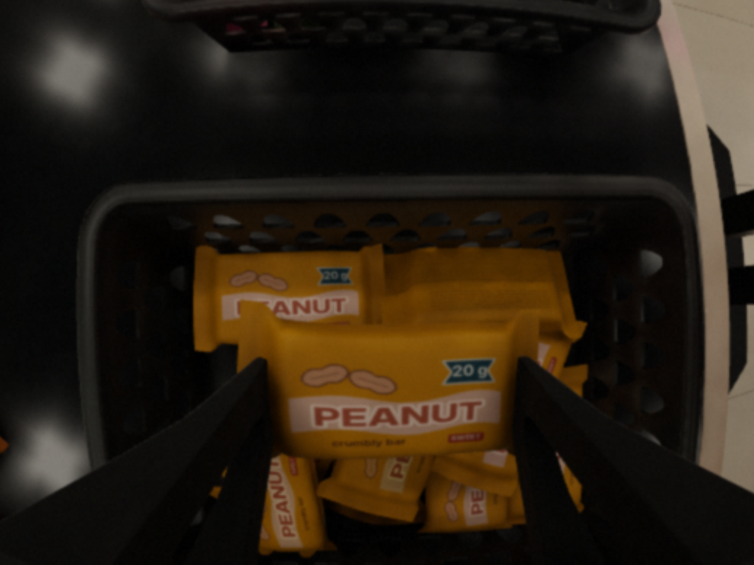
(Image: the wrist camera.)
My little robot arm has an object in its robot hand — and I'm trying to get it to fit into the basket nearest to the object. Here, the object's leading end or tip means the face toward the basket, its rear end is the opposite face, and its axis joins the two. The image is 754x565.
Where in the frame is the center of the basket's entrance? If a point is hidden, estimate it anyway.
(406, 453)

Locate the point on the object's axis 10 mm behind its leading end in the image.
(394, 400)

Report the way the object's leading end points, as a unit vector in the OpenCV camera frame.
[-0.07, -0.07, 0.99]

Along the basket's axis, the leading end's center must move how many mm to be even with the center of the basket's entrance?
6.2 mm

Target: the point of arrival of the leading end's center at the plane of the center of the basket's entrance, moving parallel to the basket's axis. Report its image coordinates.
(391, 378)

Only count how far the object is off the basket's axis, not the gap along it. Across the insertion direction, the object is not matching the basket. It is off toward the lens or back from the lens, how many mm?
Toward the lens, 22.1 mm.

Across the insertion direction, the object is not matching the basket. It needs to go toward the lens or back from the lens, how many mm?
Back from the lens, 22.1 mm.

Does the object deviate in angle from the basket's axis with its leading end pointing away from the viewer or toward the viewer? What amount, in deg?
Toward, 13°
